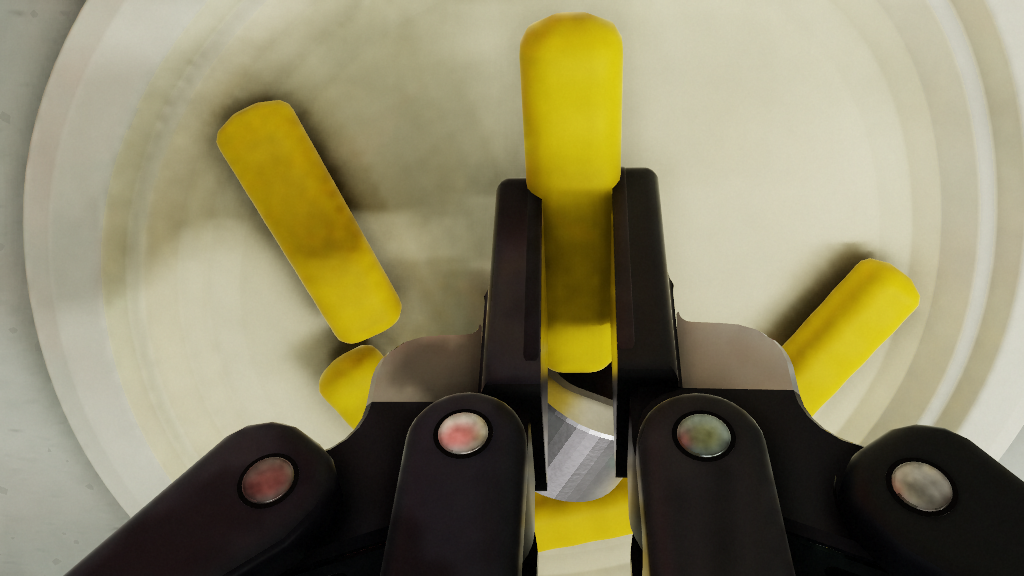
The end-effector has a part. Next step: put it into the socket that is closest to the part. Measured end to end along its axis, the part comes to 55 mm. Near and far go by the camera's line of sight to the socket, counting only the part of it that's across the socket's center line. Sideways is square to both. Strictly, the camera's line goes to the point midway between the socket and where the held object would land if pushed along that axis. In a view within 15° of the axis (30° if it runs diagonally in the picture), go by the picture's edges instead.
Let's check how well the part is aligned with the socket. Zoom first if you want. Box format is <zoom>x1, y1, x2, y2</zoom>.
<zoom>390, 80, 840, 530</zoom>
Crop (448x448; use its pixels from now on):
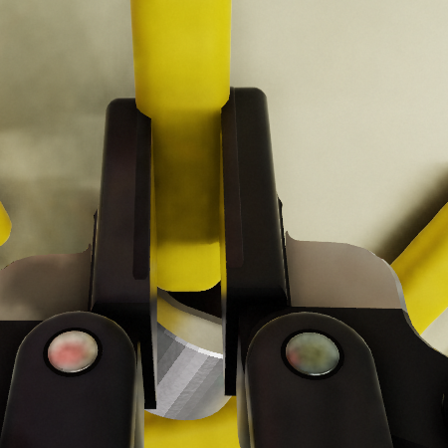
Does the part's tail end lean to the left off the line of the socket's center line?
Yes
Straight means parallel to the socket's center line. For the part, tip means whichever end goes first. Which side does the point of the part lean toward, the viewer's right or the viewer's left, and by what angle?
The viewer's right, 25°
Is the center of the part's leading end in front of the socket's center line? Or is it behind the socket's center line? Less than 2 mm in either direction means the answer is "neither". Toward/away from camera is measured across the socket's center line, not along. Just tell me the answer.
In front
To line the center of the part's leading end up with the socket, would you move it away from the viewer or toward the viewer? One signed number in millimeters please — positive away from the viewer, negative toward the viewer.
4.2
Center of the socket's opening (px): (202, 284)
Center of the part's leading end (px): (185, 280)
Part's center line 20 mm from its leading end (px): (183, 177)
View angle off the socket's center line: 54°
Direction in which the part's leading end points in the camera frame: [0.06, 0.80, 0.60]
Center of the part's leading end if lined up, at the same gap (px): (207, 277)
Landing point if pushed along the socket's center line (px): (180, 287)
